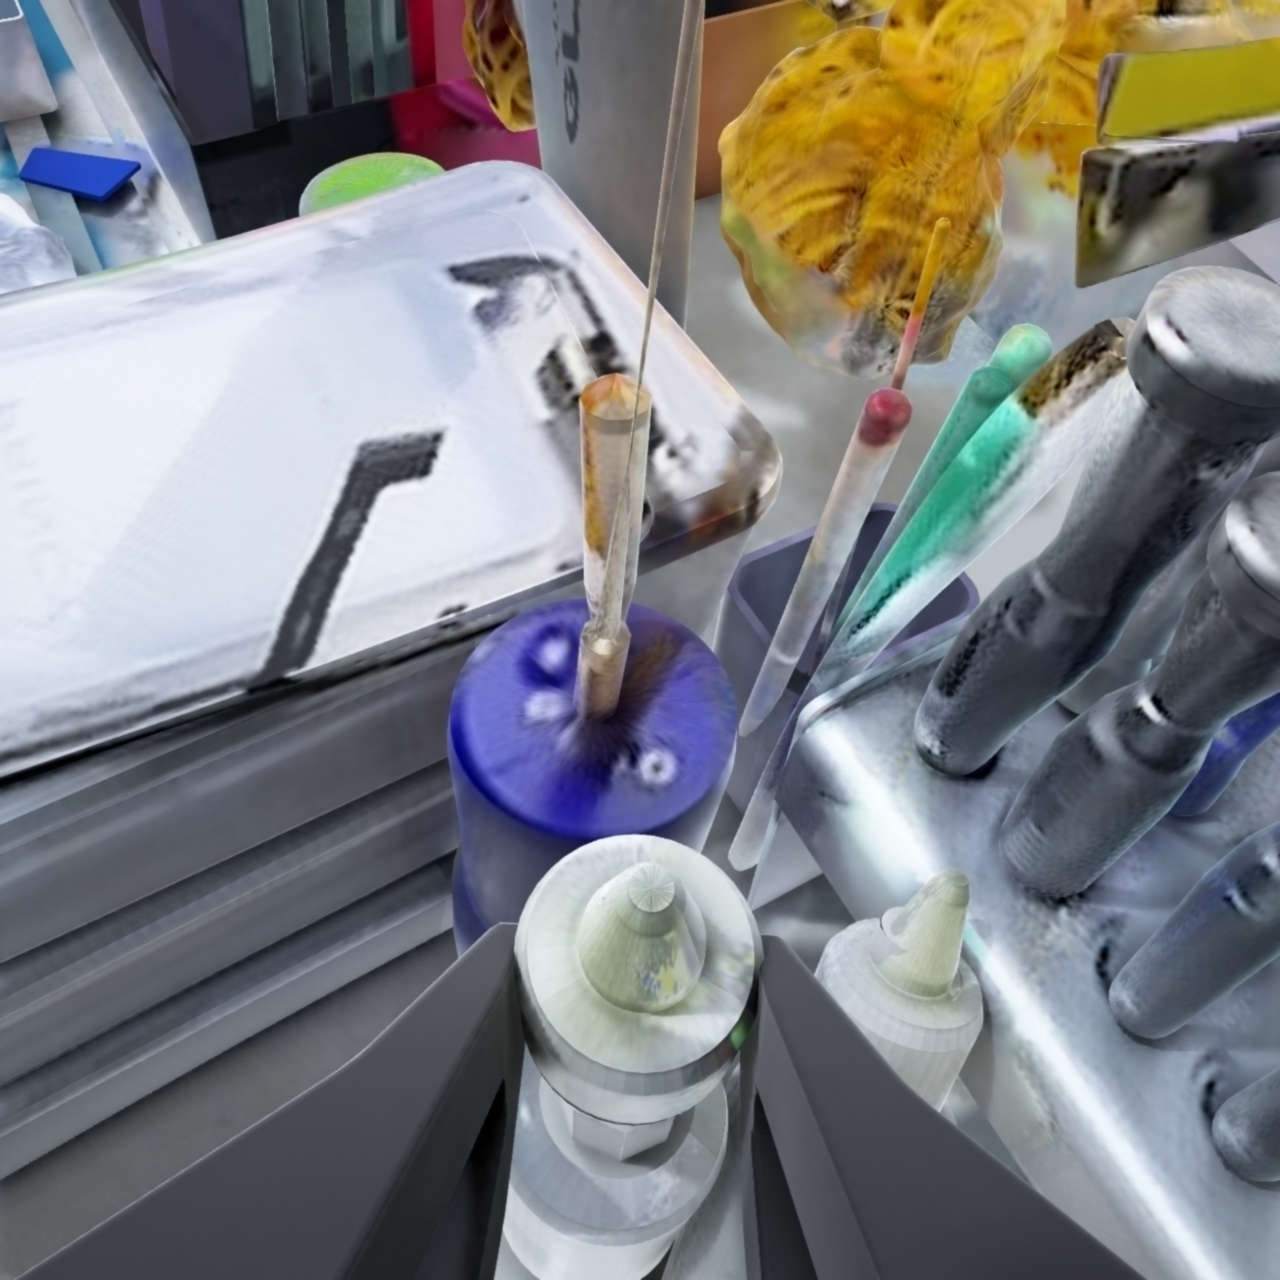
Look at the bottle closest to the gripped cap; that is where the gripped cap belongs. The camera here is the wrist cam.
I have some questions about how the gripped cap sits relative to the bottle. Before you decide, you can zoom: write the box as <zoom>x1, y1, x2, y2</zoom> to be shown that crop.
<zoom>320, 730, 870, 1280</zoom>
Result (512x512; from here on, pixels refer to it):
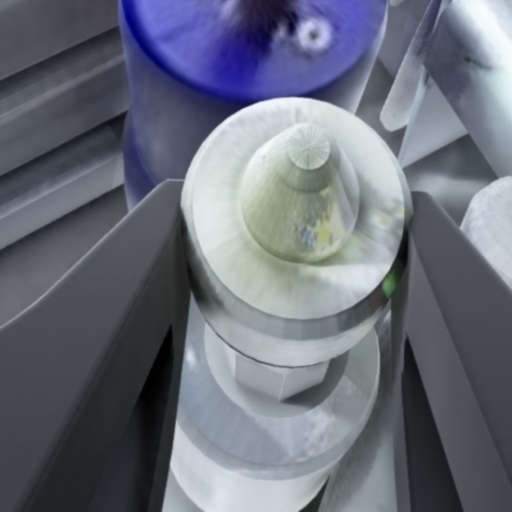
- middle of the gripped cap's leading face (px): (288, 259)
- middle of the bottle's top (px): (283, 304)
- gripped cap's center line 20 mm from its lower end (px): (292, 208)
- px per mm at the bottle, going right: 7.3
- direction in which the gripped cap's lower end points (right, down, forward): [-0.03, 0.51, 0.86]

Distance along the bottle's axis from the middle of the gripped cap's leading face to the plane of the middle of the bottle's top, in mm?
Unclear when looking along the axis: roughly 23 to 40 mm. A side view would help.
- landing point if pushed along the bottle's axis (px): (276, 332)

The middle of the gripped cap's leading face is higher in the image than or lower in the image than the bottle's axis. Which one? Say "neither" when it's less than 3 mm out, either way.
lower

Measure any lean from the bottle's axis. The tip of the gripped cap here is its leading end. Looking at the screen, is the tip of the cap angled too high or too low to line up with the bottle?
Too high

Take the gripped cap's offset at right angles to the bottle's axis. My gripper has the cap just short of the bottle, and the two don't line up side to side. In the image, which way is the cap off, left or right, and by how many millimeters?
Left, 1.0 mm

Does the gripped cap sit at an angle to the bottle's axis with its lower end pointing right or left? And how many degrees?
right, 1.5 degrees
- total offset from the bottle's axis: 3.8 mm
